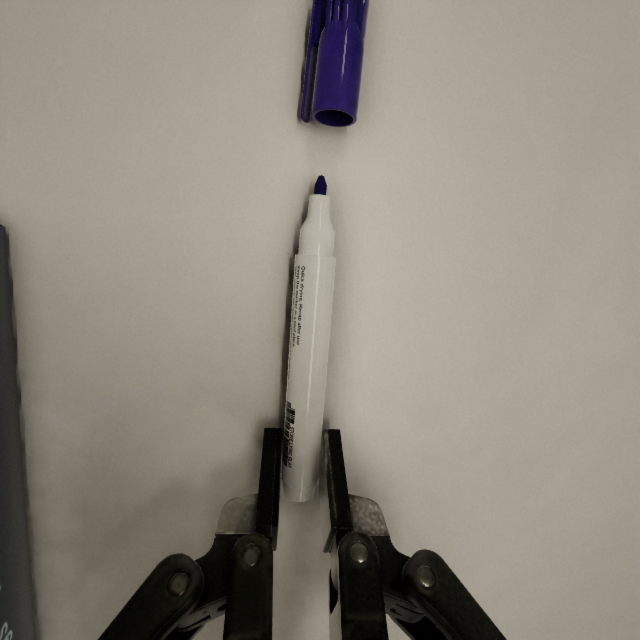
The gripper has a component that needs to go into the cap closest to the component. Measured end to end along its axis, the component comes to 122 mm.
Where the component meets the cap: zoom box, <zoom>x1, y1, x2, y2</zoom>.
<zoom>240, 90, 450, 300</zoom>
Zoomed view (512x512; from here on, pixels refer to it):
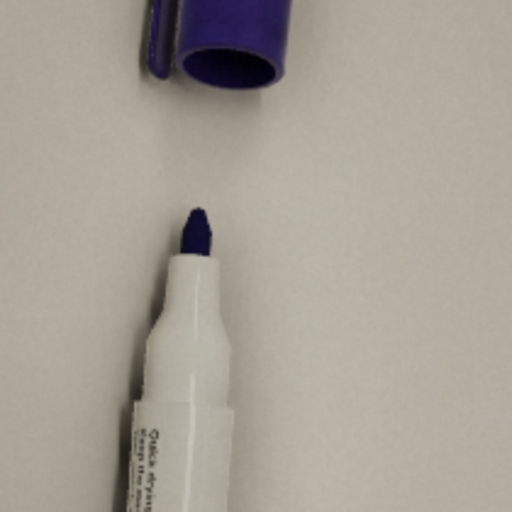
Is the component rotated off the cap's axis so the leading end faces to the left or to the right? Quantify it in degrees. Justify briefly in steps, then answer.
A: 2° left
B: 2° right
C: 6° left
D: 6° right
Leading end at (198, 207)
30 mm back along its center line: (183, 415)
If it were straight, that would be at (177, 415)
The difference has a component of 6.1 px to the right
At about 6.65 px/mm, that's 6.1 / 6.65 = 0.9 mm
Its rear end leans asin(0.9 / 30) = 2° that way, so its leading end points to the left
So: A
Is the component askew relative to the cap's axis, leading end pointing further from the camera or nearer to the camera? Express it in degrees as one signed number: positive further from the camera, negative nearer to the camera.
+2
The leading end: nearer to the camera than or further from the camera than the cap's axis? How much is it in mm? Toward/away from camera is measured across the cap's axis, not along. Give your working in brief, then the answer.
Leading end at (198, 207), cap at (229, 69)
Gap along the axis ≈ 18.7 mm
Pushed straight in, it lands at (212, 68)
Its miss has a component of 0.9 px further from the camera
Scale that way ≈ 2.91 px/mm
Offset = 0.9 / 2.91 = 0.3 mm
So: 0.3 mm further
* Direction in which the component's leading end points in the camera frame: [0.07, -0.99, -0.13]
